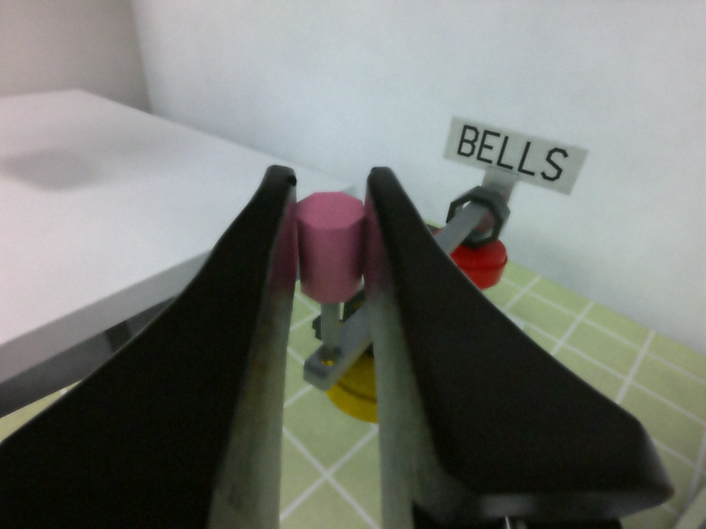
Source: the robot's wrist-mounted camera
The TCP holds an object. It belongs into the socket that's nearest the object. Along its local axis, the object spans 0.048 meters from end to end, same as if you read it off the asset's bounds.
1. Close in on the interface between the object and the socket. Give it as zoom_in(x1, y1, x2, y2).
zoom_in(260, 250, 390, 380)
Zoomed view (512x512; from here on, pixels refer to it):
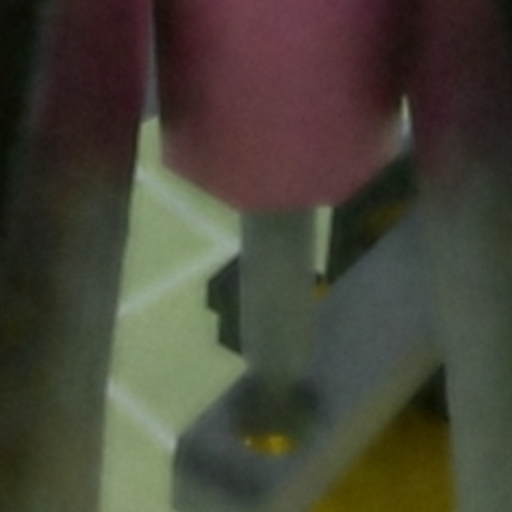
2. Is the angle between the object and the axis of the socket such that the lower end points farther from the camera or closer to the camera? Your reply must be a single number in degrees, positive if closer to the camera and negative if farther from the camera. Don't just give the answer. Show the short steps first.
If it were straight, the object would be seen about 43° from end-on
It's seen about 39° from end-on
Its top leans 43 - 39 = 4° closer to the camera, so its lower end points farther from the camera
So: -4
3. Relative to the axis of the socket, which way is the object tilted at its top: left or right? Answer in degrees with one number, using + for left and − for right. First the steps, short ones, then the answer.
Lower end at (277, 388)
30 mm back along its center line: (277, 82)
If it were straight, that would be at (304, 61)
The difference has a component of 24.9 px left
At about 15.82 px/mm, that's 24.9 / 15.82 = 1.6 mm
Its top leans asin(1.6 / 30) = 3° that way, so its lower end points right
So: +3
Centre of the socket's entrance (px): (274, 413)
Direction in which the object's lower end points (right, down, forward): [-0.04, 0.77, 0.64]
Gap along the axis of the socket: 2.0 mm
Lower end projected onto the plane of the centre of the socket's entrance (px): (275, 406)
